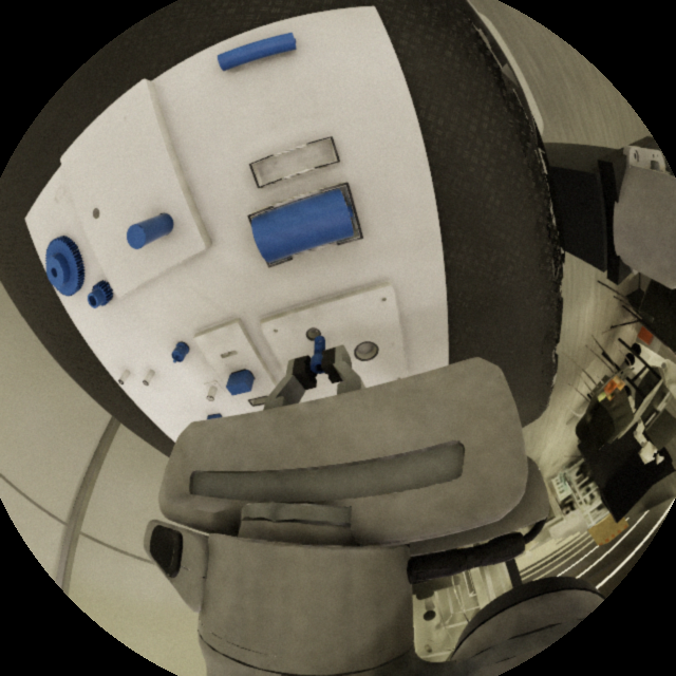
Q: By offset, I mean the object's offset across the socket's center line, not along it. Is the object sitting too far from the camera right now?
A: No

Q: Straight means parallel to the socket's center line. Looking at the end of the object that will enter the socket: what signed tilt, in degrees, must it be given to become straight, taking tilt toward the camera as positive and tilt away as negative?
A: -8.3°

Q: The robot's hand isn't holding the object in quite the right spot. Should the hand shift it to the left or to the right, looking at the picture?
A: It should shift it to the left.
